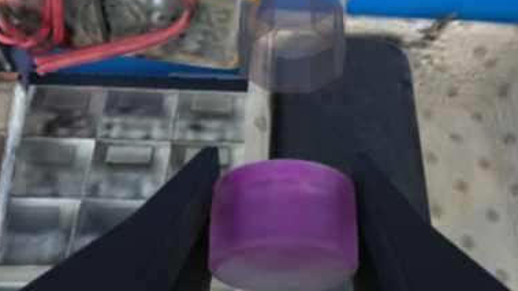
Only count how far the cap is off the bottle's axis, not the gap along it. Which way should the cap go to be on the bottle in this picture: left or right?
right
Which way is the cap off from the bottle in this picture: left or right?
left
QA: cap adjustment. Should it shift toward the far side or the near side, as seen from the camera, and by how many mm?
Near side, 14.4 mm
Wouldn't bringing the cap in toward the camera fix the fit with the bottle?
Yes
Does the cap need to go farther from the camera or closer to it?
Closer to the camera, by 14.4 mm.
